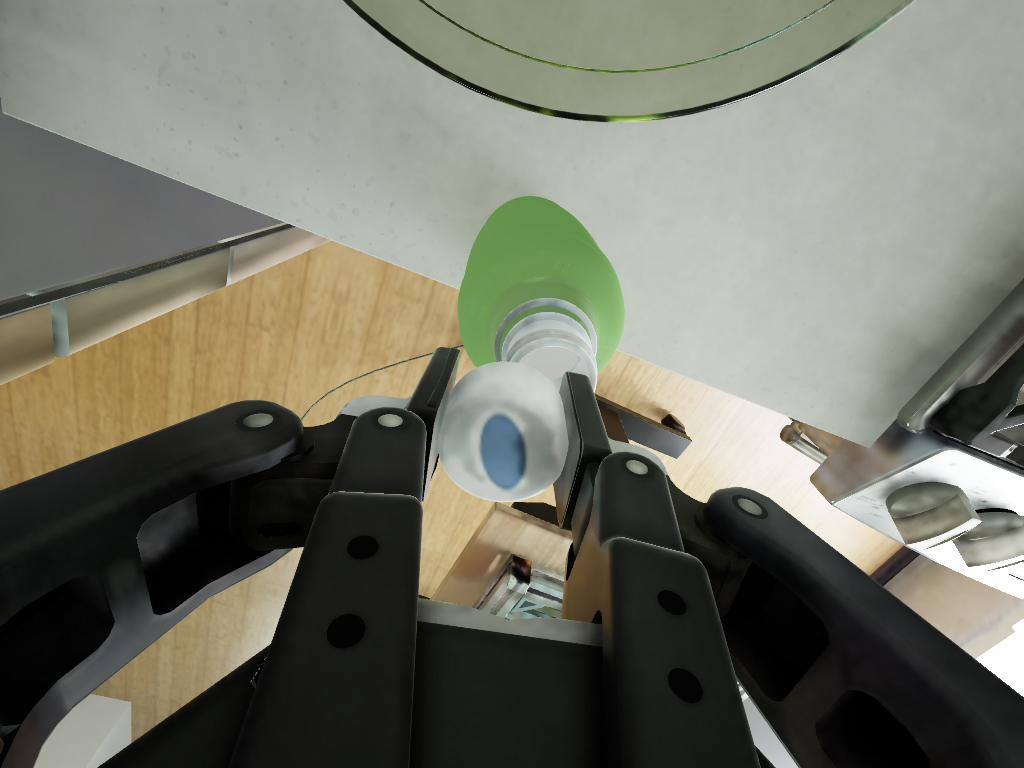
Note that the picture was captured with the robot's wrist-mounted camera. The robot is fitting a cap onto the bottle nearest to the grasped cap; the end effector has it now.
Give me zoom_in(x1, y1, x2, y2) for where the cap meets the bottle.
zoom_in(400, 300, 670, 570)
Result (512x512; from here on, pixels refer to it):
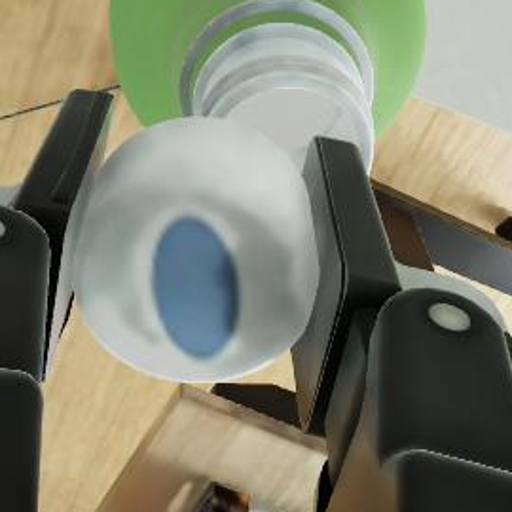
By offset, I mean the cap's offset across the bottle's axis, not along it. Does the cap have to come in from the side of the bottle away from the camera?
Yes
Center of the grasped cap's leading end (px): (199, 217)
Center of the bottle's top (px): (286, 157)
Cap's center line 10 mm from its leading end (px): (197, 258)
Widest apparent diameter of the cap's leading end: 221 px
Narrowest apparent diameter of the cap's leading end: 191 px
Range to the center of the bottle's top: 12.4 cm
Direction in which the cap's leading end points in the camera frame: [0.02, -0.44, 0.90]
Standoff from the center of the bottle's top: 13.2 mm
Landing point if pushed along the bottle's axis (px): (201, 171)
